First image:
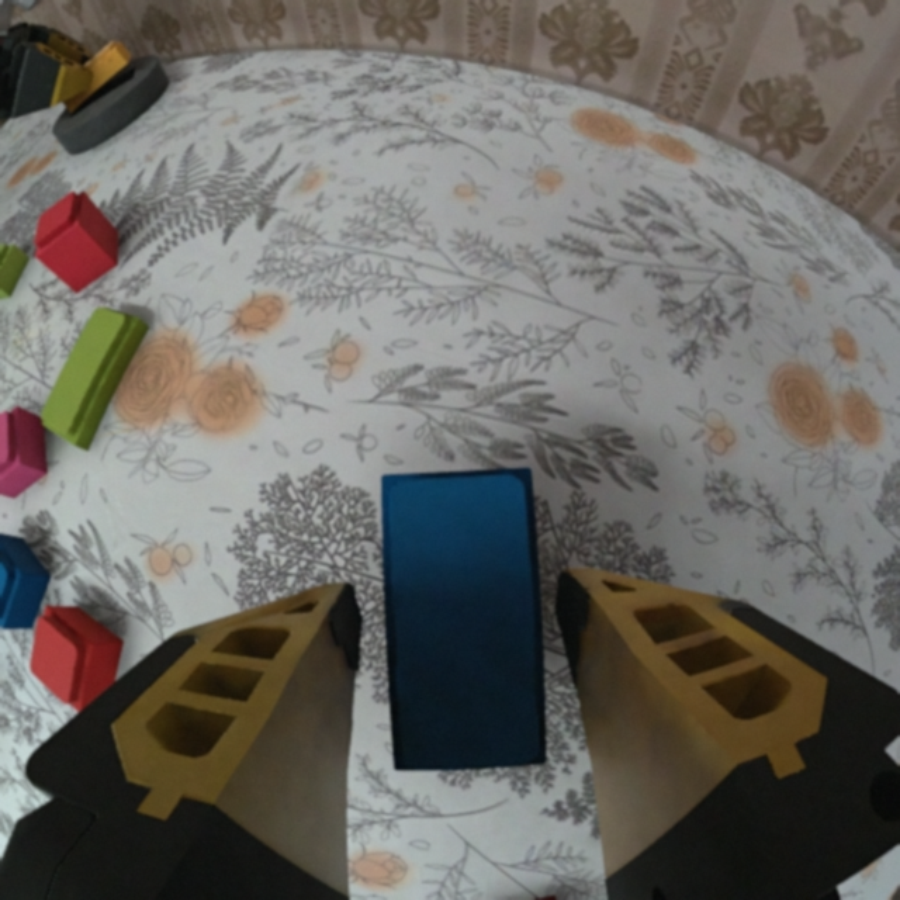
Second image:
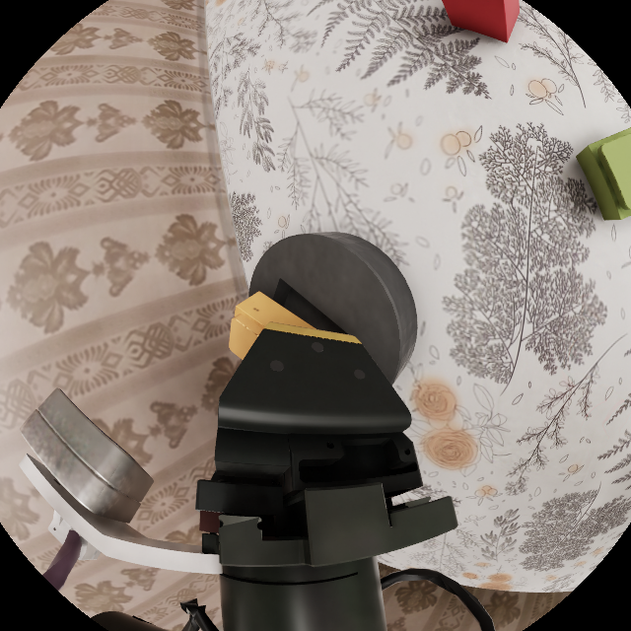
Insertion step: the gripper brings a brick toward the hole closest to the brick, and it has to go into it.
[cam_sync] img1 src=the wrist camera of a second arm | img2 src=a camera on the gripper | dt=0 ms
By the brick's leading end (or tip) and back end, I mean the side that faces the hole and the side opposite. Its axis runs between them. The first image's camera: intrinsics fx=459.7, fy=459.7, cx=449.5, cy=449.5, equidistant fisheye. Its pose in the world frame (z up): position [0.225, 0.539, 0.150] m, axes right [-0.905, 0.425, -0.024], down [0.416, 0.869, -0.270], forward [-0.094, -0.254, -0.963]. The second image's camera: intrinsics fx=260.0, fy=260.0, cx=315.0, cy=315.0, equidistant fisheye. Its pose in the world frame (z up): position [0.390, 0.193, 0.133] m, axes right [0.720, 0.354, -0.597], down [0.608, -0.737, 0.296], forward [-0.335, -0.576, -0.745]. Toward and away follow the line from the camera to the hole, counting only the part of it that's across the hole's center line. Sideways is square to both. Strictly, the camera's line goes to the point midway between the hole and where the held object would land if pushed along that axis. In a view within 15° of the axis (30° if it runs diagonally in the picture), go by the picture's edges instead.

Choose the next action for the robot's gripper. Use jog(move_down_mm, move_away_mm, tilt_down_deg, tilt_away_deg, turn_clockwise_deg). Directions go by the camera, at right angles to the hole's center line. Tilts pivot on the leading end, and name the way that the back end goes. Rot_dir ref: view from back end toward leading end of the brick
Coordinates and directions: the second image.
jog(-0.8, -5.0, -11, 0, 1)
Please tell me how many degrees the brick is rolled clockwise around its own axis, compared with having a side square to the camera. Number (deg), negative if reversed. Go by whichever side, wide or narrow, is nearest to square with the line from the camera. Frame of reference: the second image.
-16
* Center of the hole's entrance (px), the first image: (102, 91)
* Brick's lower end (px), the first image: (101, 82)
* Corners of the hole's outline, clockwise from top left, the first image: (75, 104), (135, 66), (133, 77), (69, 118)
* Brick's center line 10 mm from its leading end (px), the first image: (94, 75)
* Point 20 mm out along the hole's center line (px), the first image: (92, 75)
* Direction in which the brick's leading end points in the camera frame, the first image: [0.22, 0.26, 0.94]
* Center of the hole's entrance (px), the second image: (309, 331)
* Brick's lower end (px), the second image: (297, 340)
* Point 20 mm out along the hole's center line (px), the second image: (286, 344)
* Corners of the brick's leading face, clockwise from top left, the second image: (258, 290), (355, 354), (333, 386), (251, 328)
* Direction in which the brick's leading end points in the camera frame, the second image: [0.49, -0.46, 0.74]
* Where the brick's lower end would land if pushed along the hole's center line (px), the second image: (305, 336)
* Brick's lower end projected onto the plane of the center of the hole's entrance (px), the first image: (104, 88)
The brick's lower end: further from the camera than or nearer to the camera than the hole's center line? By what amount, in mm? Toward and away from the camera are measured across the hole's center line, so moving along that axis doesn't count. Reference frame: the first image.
Further, 4.3 mm
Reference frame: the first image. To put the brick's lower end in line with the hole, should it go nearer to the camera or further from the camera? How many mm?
Nearer, 4.3 mm
